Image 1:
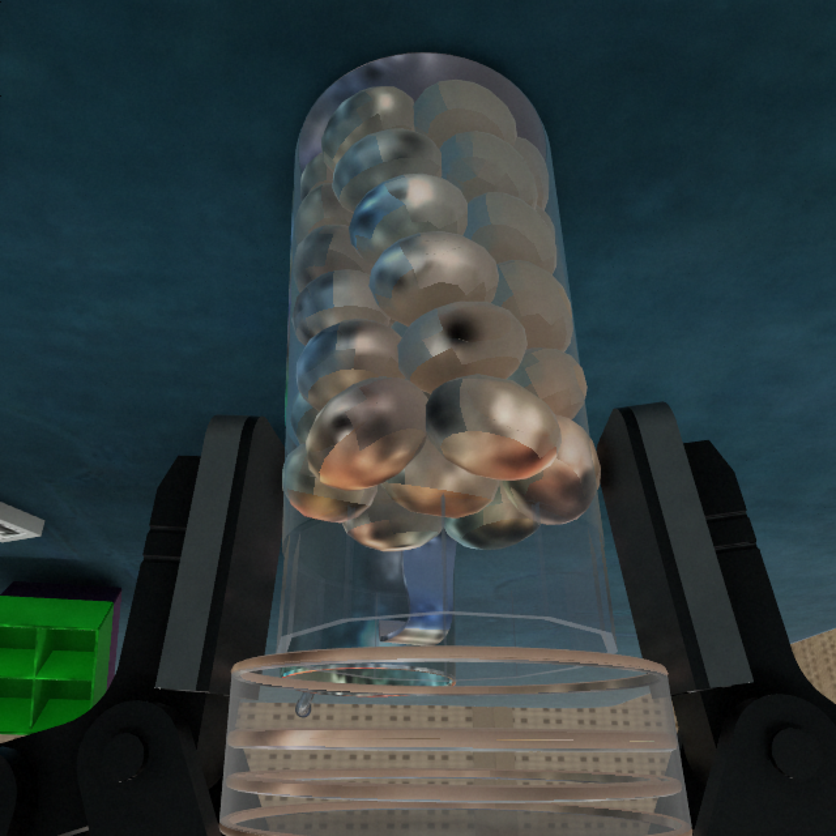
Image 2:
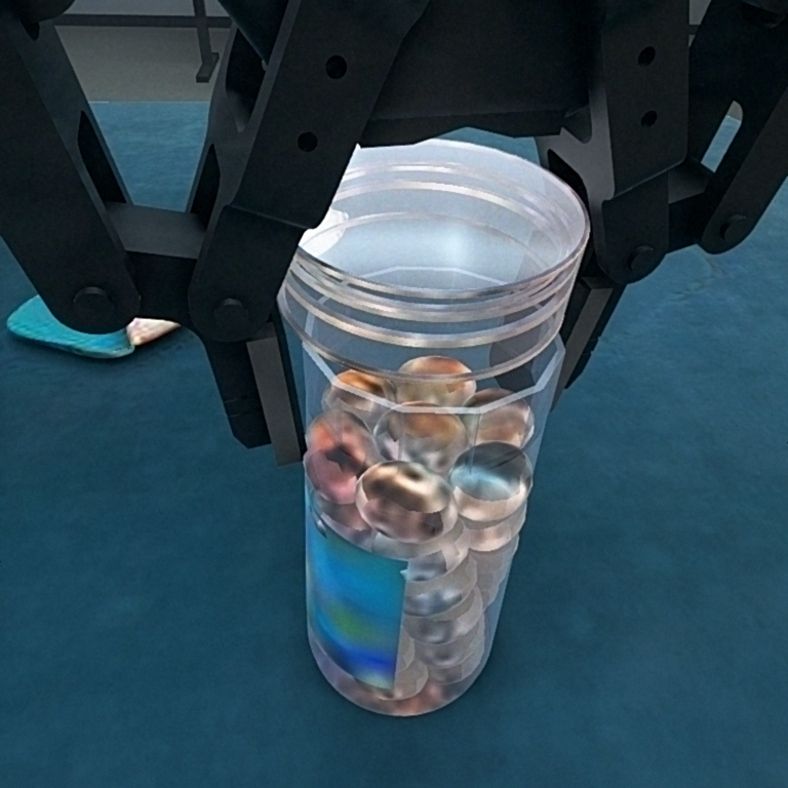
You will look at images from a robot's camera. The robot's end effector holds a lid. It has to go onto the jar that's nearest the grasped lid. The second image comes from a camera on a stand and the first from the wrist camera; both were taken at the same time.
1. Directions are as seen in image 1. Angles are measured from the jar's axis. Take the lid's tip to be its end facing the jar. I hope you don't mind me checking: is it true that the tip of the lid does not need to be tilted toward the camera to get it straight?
Yes
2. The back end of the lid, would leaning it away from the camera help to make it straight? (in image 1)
No
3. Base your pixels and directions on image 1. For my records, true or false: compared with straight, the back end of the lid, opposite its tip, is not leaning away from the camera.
False
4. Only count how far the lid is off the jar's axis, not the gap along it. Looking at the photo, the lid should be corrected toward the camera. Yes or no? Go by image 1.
No
